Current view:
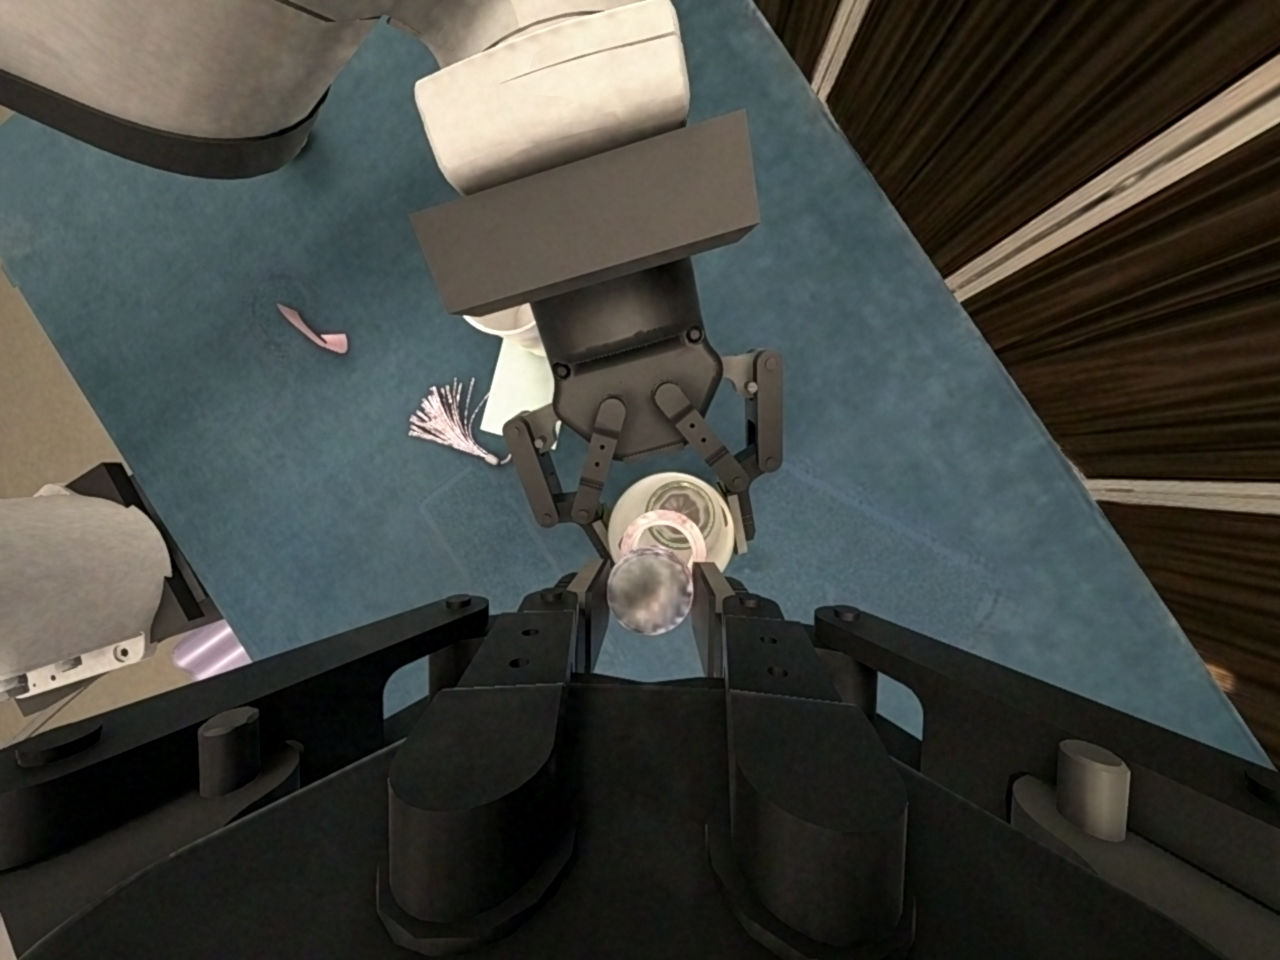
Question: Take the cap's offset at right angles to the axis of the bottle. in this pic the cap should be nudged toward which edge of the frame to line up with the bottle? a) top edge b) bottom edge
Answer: a

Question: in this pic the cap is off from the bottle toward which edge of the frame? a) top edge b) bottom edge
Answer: b

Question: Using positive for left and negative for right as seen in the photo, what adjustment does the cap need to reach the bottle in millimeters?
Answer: -3.3 mm

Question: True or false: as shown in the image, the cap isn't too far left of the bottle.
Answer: False

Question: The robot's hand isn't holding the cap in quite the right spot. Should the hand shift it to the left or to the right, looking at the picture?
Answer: It should shift it to the right.
